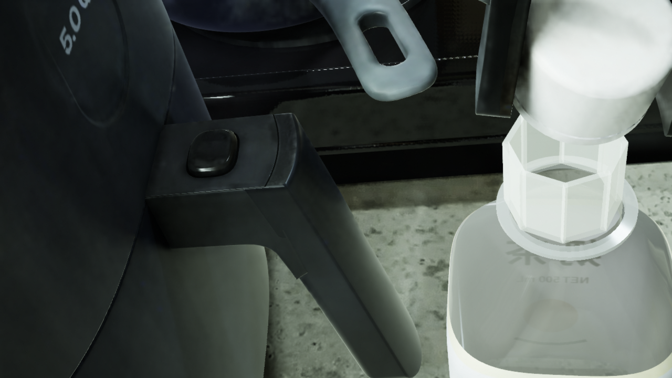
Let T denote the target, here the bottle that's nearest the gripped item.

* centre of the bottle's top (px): [563, 141]
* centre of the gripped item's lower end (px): [577, 79]
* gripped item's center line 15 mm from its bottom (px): [593, 45]
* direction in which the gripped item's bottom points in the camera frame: [0.03, 0.35, 0.93]
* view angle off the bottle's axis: 45°
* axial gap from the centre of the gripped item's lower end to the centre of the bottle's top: 9.8 mm
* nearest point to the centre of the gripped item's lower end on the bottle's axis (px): [564, 108]
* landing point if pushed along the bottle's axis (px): [576, 113]

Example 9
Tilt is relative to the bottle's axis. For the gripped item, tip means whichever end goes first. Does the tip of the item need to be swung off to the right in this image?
Yes.

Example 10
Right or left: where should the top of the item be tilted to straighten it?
left

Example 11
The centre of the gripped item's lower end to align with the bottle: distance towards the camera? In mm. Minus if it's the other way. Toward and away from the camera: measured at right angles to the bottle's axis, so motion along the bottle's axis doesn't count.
9.1

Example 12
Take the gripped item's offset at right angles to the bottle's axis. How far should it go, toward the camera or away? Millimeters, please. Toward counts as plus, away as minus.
+9.1 mm

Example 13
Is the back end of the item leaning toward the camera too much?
Yes

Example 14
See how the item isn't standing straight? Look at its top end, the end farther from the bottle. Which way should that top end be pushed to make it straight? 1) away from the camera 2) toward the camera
1
